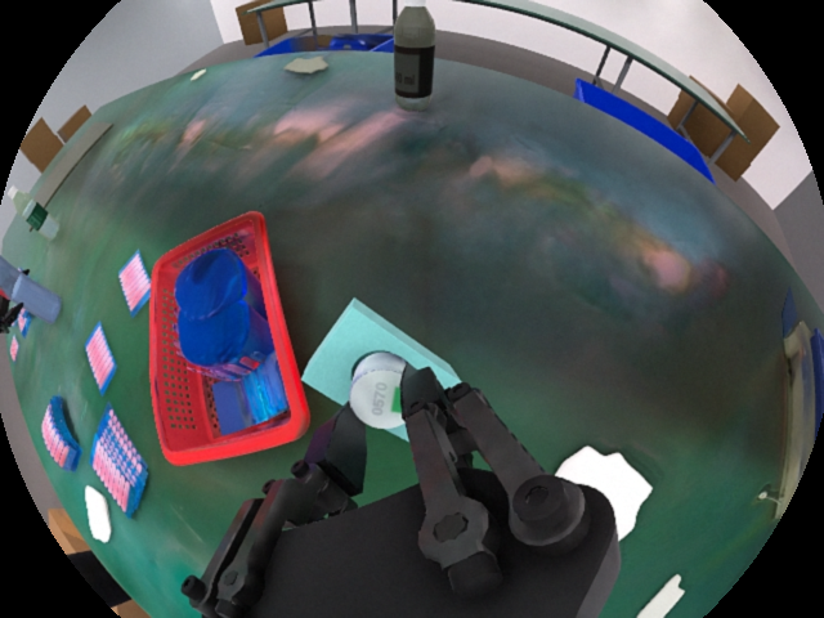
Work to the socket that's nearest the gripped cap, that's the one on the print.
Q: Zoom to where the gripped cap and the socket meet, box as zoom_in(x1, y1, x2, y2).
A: zoom_in(300, 280, 460, 440)
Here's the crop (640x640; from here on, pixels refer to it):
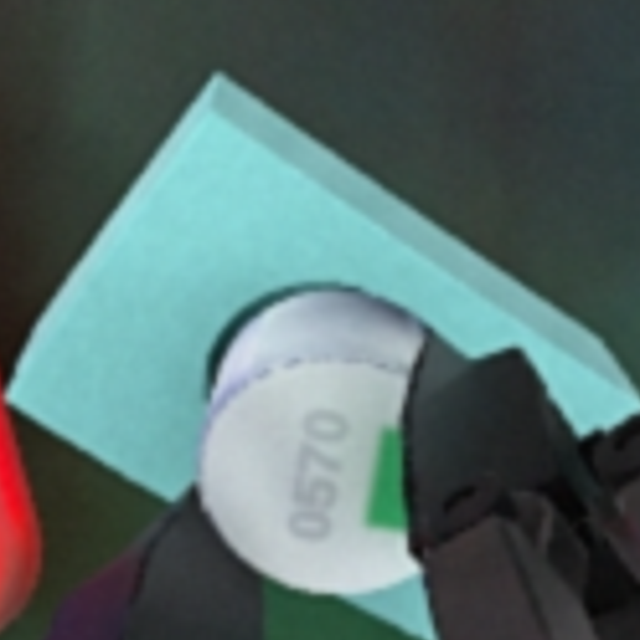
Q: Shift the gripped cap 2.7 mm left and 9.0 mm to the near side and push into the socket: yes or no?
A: No. That move goes the wrong way. Swing the gripped cap's rear end 6° right and 3° to the far side, pivoting on its leading end. Move the gripped cap 2.7 mm left and 9.0 mm to the far side. Then push it straight in.
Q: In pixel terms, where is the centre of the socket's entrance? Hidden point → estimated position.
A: (318, 388)
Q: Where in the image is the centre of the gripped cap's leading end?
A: (339, 405)
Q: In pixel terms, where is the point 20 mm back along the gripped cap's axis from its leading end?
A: (332, 476)
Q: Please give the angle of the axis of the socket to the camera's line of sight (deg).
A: 26°
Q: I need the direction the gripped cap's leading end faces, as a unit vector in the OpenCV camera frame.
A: [-0.05, -0.18, 0.98]
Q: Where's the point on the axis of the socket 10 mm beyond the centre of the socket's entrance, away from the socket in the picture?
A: (322, 418)
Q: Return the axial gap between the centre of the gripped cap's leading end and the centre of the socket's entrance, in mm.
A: 24.3 mm
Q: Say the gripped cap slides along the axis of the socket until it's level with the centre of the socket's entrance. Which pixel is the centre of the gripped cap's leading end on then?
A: (328, 332)
